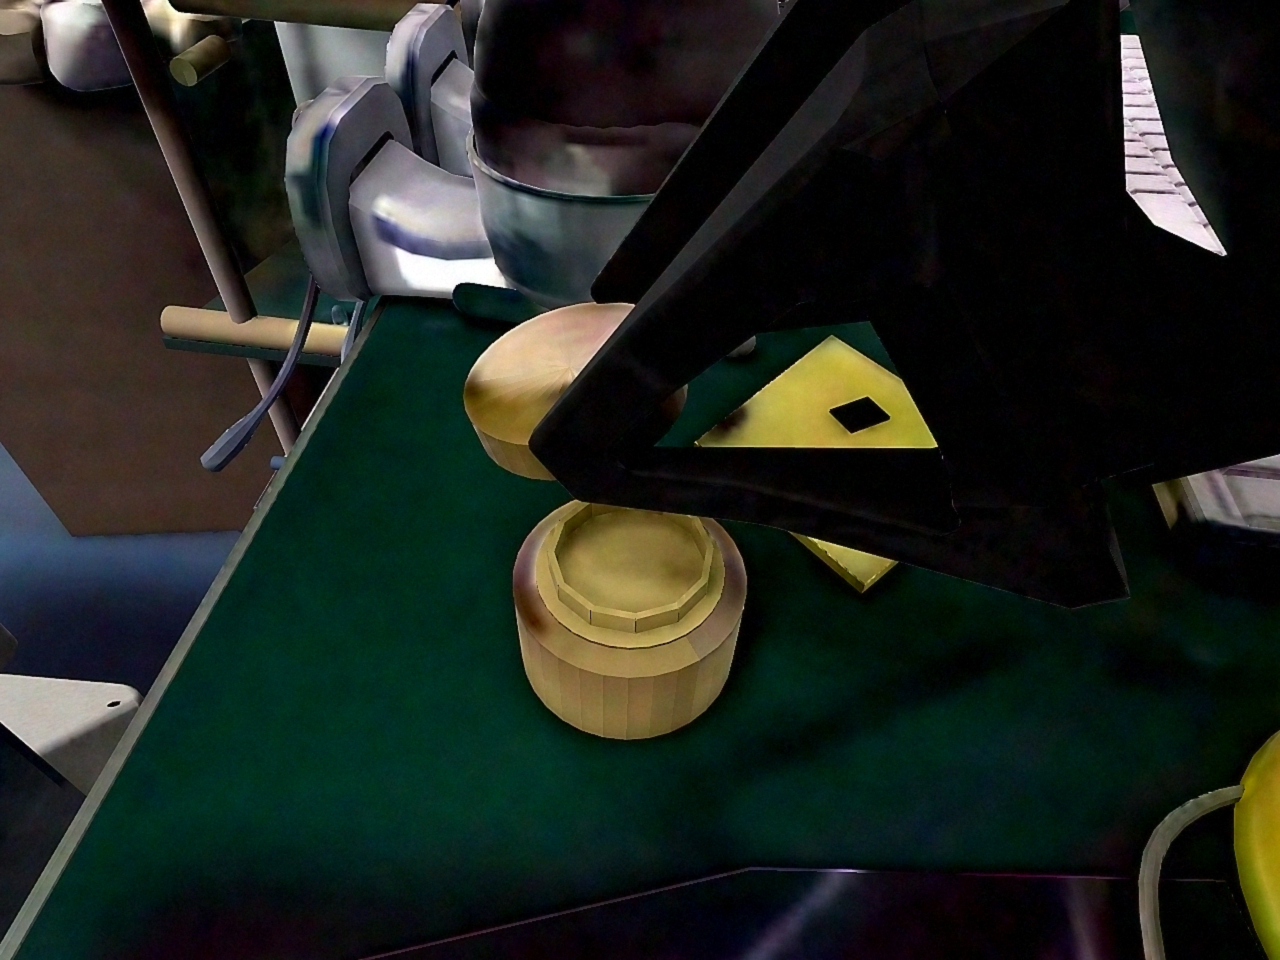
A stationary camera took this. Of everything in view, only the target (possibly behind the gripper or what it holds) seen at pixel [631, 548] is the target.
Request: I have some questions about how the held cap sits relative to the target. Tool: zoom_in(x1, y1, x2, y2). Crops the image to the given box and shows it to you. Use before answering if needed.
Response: zoom_in(320, 250, 780, 710)
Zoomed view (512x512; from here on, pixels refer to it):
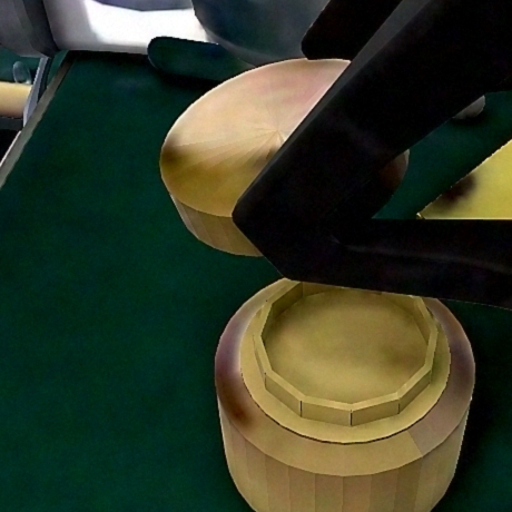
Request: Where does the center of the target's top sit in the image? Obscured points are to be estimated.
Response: x=346, y=332
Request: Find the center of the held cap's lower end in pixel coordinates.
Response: x=291, y=169
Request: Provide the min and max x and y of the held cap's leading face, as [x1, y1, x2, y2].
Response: [178, 96, 408, 256]
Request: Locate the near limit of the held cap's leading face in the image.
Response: x=288, y=254
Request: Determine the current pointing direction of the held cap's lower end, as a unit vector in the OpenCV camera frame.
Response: [0.21, 0.68, 0.70]
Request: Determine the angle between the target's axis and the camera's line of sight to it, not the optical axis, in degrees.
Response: 40 degrees
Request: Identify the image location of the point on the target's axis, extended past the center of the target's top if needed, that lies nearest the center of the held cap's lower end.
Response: x=350, y=210
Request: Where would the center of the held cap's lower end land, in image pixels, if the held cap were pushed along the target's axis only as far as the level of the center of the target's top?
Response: x=295, y=292
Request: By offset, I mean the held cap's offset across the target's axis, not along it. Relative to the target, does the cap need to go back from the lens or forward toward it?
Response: Forward toward the lens, 10.2 mm.
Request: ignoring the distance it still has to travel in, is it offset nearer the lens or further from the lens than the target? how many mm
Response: further from the lens, 10.2 mm
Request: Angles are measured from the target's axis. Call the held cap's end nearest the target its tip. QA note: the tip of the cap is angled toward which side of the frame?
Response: Right
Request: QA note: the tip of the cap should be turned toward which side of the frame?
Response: Left
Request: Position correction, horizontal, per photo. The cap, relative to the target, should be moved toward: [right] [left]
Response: Right
